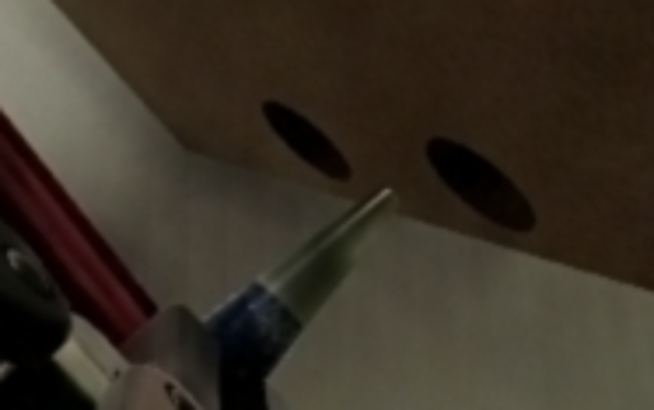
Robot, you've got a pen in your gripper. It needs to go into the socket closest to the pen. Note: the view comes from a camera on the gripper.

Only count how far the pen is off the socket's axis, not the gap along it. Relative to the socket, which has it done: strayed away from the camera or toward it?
away
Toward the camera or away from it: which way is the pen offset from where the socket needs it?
Away
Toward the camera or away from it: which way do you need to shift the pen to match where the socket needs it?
Toward
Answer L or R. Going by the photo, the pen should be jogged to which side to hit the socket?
R
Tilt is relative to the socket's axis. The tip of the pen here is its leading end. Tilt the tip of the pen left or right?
Left
